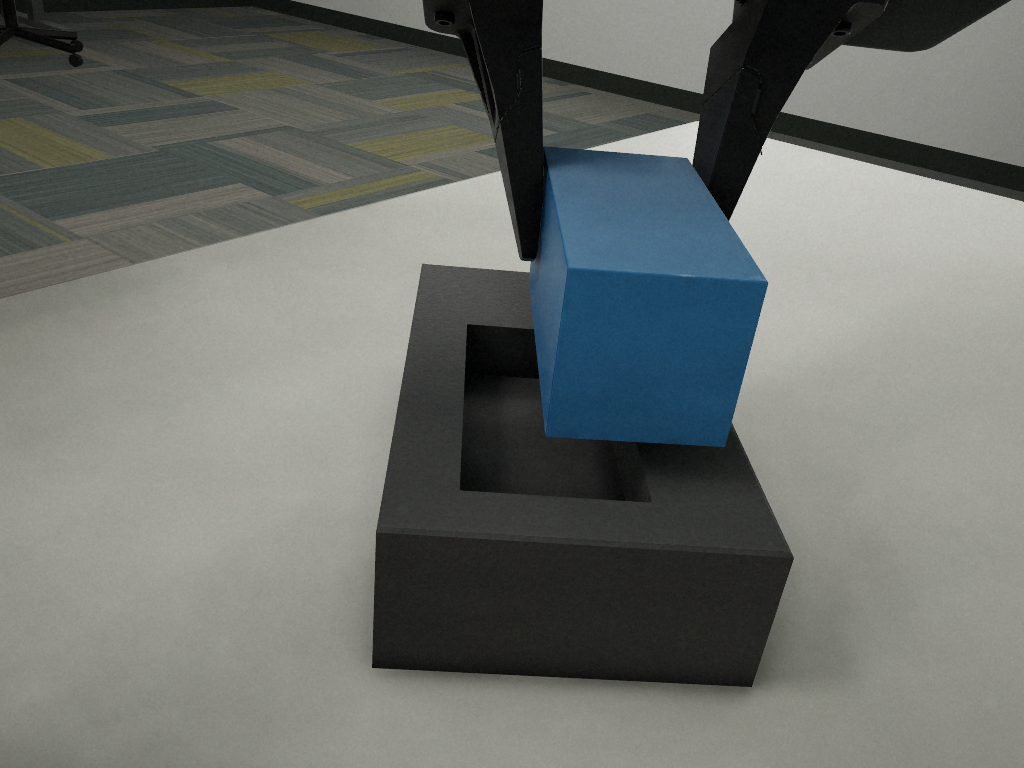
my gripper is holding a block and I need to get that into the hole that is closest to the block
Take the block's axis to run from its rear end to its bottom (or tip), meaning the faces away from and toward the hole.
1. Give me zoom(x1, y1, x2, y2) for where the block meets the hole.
zoom(390, 130, 990, 730)
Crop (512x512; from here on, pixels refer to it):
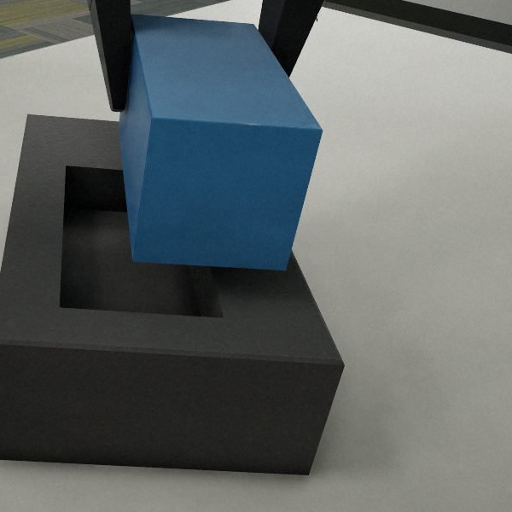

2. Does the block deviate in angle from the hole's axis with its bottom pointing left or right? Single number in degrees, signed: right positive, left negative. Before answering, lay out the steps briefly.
Bottom at (190, 189)
30 mm back along its center line: (206, 96)
If it were straight, that would be at (206, 95)
The difference has a component of 0.3 px left
At about 3.58 px/mm, that's 0.3 / 3.58 = 0.1 mm
Its rear end leans asin(0.1 / 30) = 0° that way
Final answer: 0

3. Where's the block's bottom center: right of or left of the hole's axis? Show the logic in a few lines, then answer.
Bottom at (190, 189), hole at (132, 230)
Gap along the axis ≈ 11.0 mm
Pushed straight in, it lands at (184, 221)
Its miss has a component of 49.9 px right
Scale that way ≈ 3.31 px/mm
Offset = 49.9 / 3.31 = 15.1 mm
Final answer: Right

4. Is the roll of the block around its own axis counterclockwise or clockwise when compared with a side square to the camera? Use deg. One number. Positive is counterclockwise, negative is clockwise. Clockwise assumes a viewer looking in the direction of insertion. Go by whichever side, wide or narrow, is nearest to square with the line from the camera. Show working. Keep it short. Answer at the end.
Across its bottom, its midline runs from (124, 185) to (255, 193)
Square to the camera, that would run from (124, 178) to (256, 200)
So it's rolled about 12° counterclockwise
Final answer: 12

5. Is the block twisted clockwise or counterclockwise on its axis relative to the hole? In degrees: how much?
0 degrees

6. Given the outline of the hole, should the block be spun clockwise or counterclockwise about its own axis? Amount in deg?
0 degrees

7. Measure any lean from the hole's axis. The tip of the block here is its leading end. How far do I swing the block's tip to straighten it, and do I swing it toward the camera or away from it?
2°, toward the camera

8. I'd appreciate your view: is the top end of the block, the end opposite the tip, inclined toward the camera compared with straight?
Yes

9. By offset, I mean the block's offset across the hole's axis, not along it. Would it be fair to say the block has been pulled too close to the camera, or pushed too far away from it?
pushed

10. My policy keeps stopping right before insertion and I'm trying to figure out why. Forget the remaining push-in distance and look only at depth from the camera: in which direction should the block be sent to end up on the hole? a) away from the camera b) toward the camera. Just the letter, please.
b

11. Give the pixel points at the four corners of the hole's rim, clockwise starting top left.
(65, 165), (185, 174), (223, 318), (59, 307)

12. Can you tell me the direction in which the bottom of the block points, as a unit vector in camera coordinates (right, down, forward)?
[-0.09, 0.85, 0.52]
